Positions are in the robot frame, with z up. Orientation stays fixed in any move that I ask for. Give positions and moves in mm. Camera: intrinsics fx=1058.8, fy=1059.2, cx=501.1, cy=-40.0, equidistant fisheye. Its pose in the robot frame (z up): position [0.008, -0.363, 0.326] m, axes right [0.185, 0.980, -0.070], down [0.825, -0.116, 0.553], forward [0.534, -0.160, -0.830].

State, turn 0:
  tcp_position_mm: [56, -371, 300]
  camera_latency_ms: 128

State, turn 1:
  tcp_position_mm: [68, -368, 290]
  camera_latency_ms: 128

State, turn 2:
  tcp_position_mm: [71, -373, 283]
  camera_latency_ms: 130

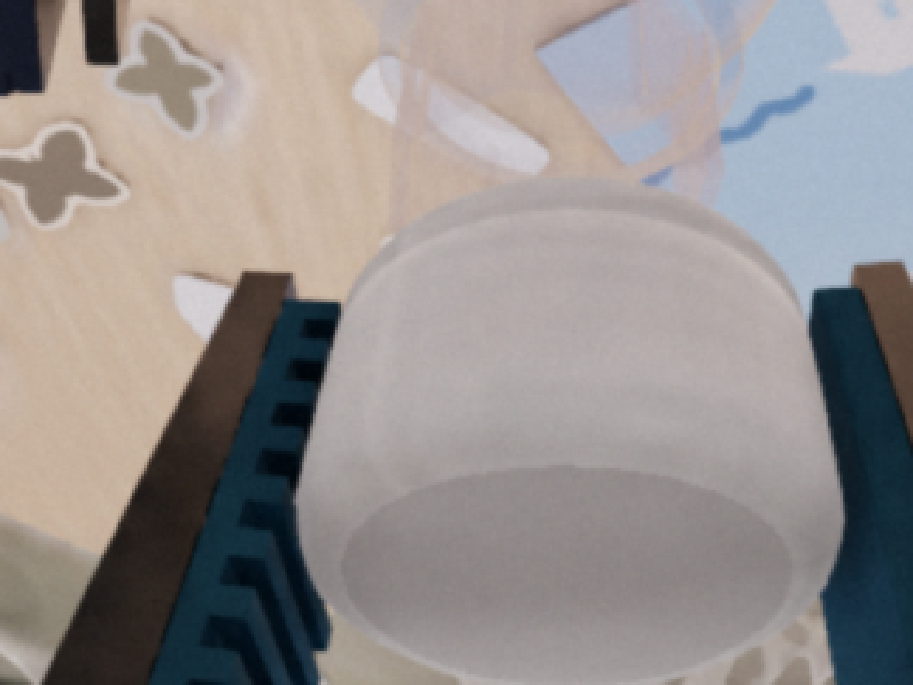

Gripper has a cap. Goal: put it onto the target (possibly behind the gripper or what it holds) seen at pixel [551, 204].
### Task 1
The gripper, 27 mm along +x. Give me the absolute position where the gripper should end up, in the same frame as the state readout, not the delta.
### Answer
[98, -373, 283]
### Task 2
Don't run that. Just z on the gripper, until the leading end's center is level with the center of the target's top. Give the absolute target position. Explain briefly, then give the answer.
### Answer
Now at [71, -373, 283]
Move by [0, 0, -12]
x: 71 + 0 = 71
y: -373 + 0 = -373
z: 283 - 12 = 271
Answer: [71, -373, 271]
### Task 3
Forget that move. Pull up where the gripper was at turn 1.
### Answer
[68, -368, 290]
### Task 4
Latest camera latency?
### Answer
130 ms
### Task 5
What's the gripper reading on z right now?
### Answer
283 mm
